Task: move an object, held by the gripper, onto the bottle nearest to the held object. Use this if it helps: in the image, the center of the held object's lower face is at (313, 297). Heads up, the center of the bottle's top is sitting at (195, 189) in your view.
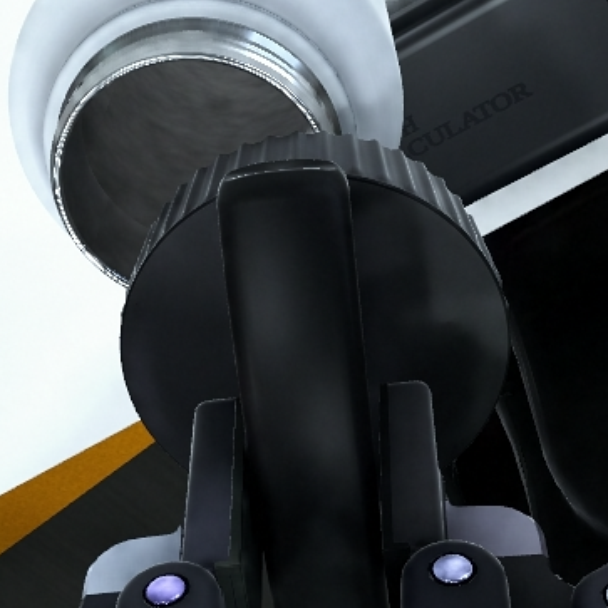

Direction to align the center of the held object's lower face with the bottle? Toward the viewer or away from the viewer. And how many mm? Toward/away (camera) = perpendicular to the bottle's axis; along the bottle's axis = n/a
11.3 mm toward

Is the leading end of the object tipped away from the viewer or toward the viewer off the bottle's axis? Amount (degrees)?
4 deg away

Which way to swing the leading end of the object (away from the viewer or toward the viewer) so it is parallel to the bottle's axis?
Toward

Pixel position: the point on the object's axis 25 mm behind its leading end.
(315, 365)

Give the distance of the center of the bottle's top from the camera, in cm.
22.8 cm

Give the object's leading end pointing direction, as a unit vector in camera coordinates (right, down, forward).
[-0.01, -0.46, 0.89]

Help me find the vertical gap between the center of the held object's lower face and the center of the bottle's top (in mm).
20.5
